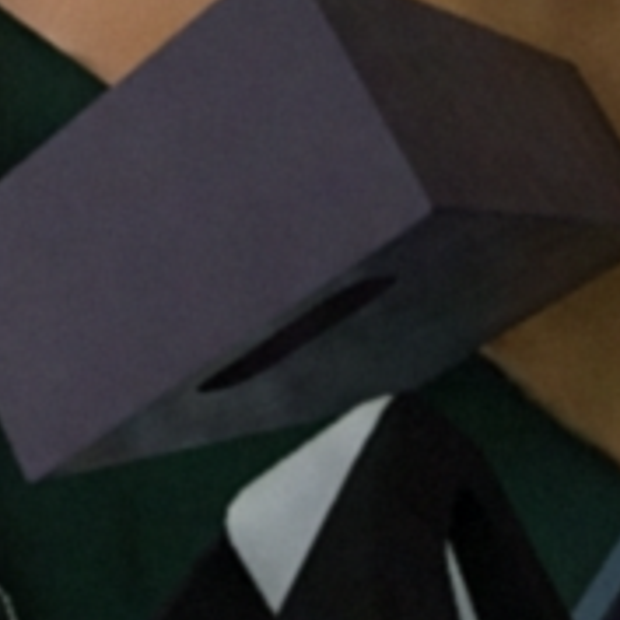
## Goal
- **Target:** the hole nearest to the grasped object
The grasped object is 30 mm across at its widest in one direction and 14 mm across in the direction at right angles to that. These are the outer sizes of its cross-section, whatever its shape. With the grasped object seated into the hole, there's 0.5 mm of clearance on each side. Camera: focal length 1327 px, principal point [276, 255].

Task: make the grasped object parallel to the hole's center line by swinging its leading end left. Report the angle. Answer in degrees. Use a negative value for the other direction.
-4.8
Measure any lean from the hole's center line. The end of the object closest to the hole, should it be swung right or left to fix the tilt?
It should be swung right.
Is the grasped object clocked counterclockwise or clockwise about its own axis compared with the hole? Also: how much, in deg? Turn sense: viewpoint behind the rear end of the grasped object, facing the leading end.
Clockwise, 3.9°
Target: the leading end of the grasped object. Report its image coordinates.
[308, 445]
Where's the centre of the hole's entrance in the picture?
[295, 335]
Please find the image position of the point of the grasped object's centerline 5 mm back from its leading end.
[328, 478]
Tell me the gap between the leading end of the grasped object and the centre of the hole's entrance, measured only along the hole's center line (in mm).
14 mm
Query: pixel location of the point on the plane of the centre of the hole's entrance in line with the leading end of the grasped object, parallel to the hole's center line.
[260, 353]
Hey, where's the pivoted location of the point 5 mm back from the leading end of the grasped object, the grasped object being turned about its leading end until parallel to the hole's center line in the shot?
[325, 480]
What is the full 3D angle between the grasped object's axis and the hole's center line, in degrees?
4.8°
